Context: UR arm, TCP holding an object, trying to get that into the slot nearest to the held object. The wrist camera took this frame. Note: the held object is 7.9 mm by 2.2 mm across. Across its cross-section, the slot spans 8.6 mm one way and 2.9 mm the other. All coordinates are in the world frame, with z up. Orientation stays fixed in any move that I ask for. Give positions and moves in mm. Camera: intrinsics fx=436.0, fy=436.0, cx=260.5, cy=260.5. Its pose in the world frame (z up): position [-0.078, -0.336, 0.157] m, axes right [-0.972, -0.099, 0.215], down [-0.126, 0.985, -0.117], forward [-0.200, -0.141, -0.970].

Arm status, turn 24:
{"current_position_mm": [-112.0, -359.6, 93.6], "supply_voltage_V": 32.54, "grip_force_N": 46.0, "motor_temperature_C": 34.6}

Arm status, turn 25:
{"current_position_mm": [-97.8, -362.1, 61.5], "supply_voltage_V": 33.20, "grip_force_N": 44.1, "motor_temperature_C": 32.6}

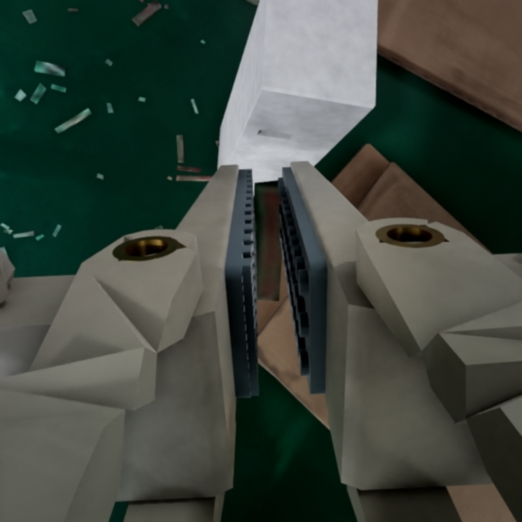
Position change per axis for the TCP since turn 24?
[14.2, -2.5, -32.1]
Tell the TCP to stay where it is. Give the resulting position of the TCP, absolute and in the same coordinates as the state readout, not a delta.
[-97.8, -362.1, 61.5]
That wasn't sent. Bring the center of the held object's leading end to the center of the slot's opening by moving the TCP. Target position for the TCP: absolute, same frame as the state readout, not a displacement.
[-97.7, -373.5, 61.6]
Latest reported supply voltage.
33.20 V
